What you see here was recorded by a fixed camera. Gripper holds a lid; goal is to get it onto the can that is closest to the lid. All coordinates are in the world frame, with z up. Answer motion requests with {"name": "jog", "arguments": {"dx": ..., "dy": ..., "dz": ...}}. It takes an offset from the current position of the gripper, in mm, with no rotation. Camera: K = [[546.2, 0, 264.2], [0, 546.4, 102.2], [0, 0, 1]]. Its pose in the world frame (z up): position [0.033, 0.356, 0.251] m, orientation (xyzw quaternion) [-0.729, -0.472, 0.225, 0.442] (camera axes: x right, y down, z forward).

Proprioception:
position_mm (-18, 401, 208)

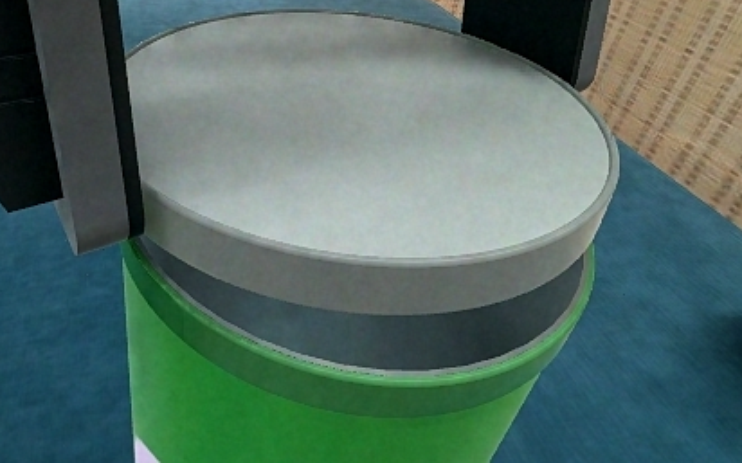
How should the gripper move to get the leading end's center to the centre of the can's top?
{"name": "jog", "arguments": {"dx": 4, "dy": 0, "dz": -5}}
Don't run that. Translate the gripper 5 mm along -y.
{"name": "jog", "arguments": {"dx": 0, "dy": -5, "dz": 0}}
